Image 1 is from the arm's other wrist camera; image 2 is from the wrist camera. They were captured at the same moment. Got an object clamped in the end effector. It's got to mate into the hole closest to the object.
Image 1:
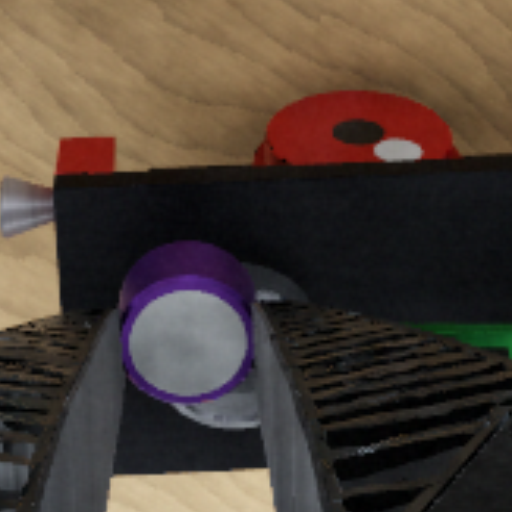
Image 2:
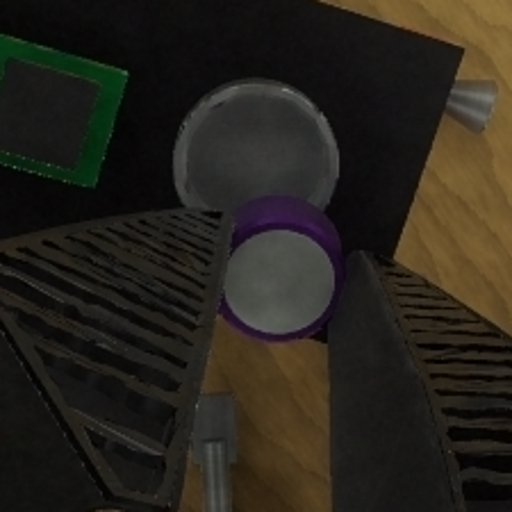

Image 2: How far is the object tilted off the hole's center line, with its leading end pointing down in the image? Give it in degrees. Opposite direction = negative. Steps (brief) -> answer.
Leading end at [277, 255]
10 mm back along its center line: [279, 282]
If it were straight, that would be at [280, 276]
The difference has a component of 6.3 px down in the image
At about 7.32 px/mm, that's 6.3 / 7.32 = 0.9 mm
Its rear end leans asin(0.9 / 10) = 5° that way, so its leading end points up in the image
Final answer: -5

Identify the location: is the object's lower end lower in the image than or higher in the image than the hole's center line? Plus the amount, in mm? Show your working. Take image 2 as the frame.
Leading end at [277, 255], hole at [256, 166]
Gap along the axis ≈ 1.7 mm
Pushed straight in, it lands at [276, 251]
Its miss has a component of 85.9 px down in the image
Scale that way ≈ 6.97 px/mm
Offset = 85.9 / 6.97 = 12.3 mm
Final answer: 12.3 mm lower
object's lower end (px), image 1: [188, 301]
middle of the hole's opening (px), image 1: [237, 359]
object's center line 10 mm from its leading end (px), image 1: [188, 343]
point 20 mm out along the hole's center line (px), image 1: [244, 466]
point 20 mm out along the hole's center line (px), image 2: [261, 199]
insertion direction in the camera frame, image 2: [-0.10, -0.21, 0.97]
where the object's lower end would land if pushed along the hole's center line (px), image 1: [187, 293]
